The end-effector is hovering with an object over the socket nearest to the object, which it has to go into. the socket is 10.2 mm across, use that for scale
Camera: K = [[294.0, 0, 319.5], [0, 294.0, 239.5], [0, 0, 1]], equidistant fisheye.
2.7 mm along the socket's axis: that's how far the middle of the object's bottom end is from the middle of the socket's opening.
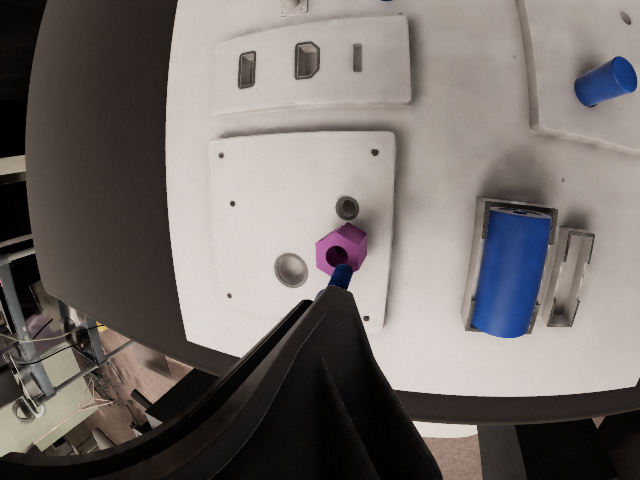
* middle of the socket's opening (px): (336, 256)
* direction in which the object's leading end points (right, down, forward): [0.29, -0.49, 0.82]
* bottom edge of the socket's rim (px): (336, 267)
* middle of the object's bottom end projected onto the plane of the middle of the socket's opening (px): (345, 268)
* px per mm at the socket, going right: 2.2
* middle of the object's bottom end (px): (344, 270)
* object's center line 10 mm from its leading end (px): (338, 284)
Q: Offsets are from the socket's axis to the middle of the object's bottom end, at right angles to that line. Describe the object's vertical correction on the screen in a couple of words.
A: Move it up
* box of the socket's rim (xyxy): [325, 245, 347, 267]
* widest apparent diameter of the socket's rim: 23 px
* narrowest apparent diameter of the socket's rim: 21 px
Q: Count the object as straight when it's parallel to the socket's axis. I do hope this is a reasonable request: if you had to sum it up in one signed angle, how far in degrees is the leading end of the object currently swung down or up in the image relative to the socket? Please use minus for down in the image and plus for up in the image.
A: +16°
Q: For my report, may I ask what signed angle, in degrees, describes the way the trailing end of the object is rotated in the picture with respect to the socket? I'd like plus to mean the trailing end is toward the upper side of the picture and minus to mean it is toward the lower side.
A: -16°
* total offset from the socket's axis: 0.66 cm
